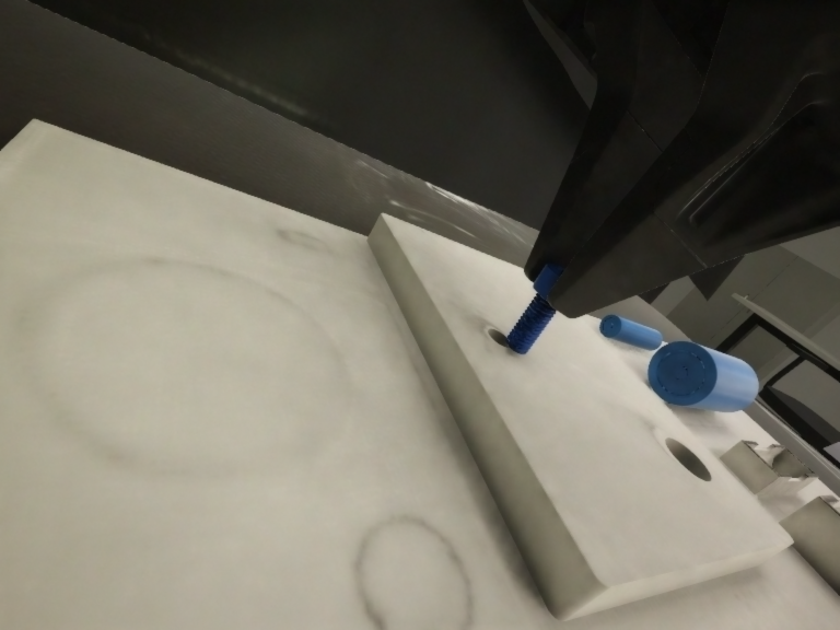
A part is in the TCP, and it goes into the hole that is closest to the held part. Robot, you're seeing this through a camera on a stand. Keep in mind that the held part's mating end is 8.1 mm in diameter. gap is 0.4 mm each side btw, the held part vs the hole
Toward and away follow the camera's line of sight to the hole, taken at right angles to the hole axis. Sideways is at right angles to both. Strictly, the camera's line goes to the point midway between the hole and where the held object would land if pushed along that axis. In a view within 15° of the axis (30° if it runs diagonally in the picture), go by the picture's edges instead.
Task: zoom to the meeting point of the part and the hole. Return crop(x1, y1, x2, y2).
crop(470, 280, 590, 400)
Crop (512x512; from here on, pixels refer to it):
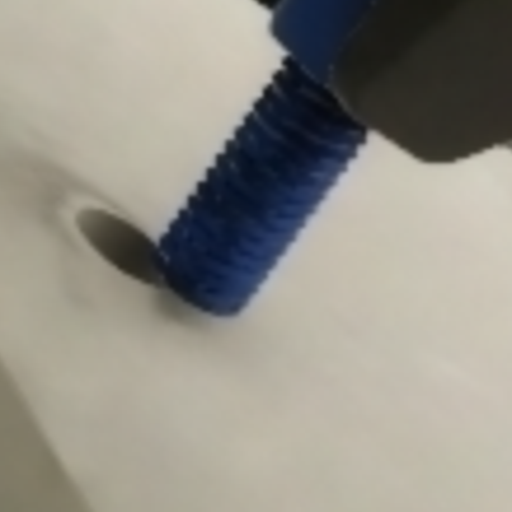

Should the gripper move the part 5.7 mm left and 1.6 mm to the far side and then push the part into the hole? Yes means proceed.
No. Tilt the part's tail end 3° right and 2° to the far side, pivoting on its bottom. Then make that move, and guide it straight in.

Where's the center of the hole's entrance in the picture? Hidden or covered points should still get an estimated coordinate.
[127, 245]

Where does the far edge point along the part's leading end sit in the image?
[207, 266]

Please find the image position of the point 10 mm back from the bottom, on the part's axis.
[267, 180]

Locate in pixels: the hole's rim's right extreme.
[175, 281]

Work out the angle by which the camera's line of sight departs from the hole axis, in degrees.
68

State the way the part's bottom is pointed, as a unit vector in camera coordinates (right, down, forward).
[-0.43, 0.78, 0.45]

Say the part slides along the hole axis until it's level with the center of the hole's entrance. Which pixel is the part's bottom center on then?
[183, 298]
